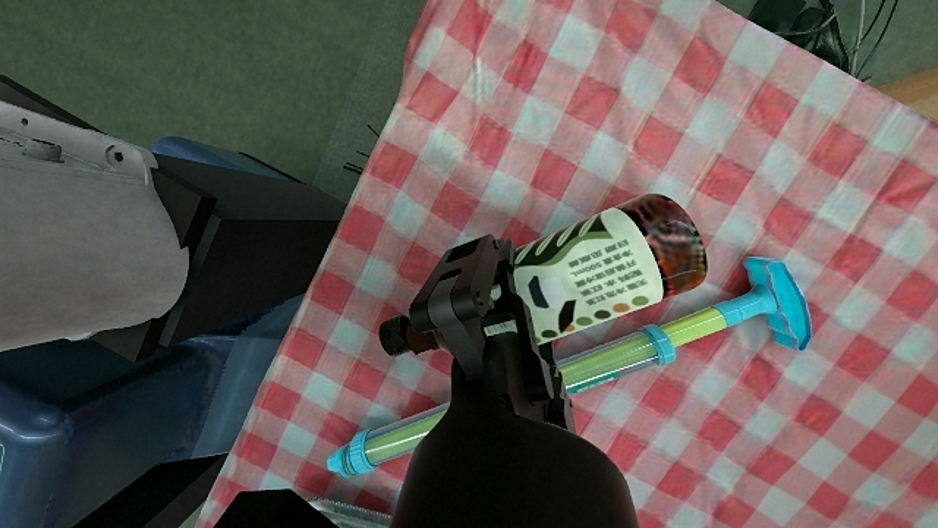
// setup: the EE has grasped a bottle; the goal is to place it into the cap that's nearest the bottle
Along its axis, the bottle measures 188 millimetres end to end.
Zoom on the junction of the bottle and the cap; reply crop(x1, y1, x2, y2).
crop(350, 250, 500, 400)
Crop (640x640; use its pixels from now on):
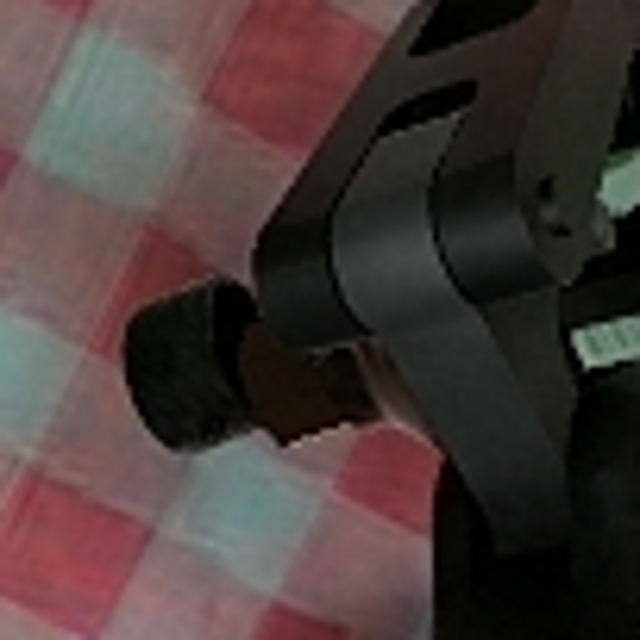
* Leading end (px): [273, 384]
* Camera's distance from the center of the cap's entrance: 22.8 cm
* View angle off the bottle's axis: 64°
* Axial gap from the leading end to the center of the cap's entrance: 3.2 mm
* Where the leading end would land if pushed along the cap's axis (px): [257, 391]
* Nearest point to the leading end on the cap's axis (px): [263, 339]
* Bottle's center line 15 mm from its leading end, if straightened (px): [350, 352]
